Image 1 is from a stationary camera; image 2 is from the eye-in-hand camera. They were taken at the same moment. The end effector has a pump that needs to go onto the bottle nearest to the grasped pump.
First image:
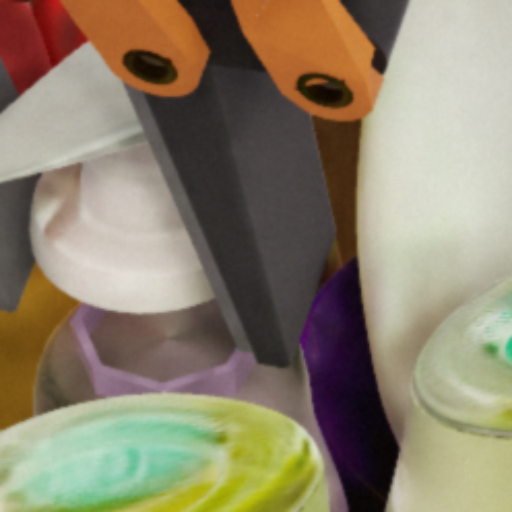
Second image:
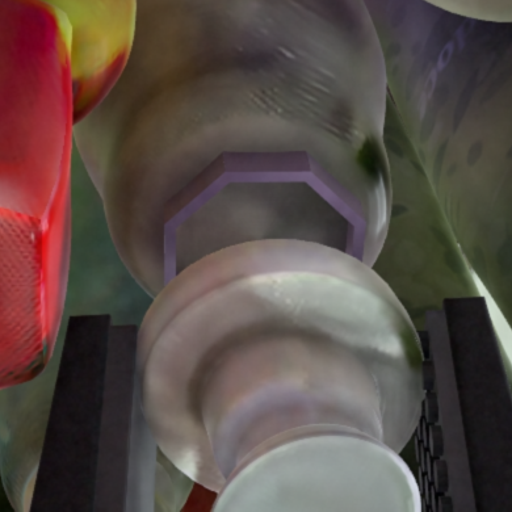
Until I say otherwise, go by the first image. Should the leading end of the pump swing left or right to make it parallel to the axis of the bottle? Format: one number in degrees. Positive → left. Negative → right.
-1
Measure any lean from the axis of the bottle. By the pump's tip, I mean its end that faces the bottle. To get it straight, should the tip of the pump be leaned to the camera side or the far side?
Lean it 2° to the far side.
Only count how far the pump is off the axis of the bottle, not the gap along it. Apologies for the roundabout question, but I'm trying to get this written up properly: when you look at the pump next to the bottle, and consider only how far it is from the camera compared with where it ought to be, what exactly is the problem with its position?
It's too close to the camera
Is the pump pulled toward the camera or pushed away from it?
pulled
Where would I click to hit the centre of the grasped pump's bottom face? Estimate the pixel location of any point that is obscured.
(150,237)
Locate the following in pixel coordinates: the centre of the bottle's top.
(168,320)
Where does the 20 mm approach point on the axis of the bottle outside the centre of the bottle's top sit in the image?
(155,212)
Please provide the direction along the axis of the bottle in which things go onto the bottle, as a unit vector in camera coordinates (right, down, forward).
[0.09, 0.64, 0.76]
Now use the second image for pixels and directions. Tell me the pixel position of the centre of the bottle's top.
(264,259)
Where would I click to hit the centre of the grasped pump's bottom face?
(273,355)
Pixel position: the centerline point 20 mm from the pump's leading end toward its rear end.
(291,475)
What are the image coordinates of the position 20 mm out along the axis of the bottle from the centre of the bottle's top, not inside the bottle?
(279,360)
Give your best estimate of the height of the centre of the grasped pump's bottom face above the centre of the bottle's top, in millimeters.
17.0 mm
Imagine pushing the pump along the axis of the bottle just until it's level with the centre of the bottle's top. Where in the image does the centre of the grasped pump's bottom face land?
(262,270)
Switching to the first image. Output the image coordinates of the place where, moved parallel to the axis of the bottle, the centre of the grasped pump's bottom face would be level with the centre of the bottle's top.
(161,327)
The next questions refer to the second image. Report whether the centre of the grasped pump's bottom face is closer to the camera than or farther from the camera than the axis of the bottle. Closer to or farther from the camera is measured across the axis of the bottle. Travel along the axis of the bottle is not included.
Farther
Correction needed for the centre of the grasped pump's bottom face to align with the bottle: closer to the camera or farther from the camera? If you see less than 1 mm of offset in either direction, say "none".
Closer
